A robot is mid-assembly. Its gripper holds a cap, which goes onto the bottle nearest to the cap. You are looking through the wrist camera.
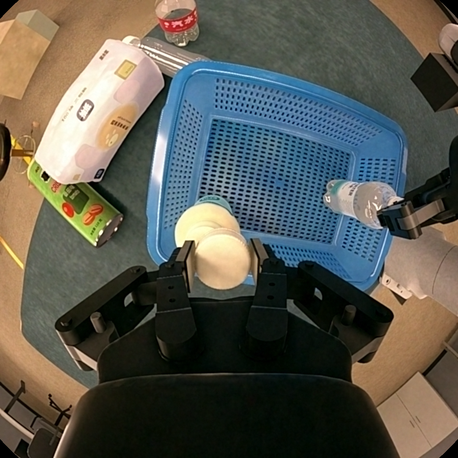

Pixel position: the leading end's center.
(222, 253)
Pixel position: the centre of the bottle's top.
(205, 246)
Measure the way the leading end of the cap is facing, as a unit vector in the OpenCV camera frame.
[-0.03, -0.20, 0.98]
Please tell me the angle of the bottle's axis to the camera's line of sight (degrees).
19°
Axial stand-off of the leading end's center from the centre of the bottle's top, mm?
Unclear at this size: roughly 12 to 31 mm. A closer look would settle it.
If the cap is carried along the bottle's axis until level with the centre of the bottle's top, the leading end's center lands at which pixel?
(222, 245)
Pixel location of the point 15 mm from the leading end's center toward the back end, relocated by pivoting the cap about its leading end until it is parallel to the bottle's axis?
(222, 261)
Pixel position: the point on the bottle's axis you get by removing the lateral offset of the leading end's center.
(203, 255)
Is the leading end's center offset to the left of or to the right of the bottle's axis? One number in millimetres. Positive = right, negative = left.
14
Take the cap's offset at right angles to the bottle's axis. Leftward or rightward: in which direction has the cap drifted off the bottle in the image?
Rightward
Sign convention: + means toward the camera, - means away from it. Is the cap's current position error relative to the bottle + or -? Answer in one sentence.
The error is +.
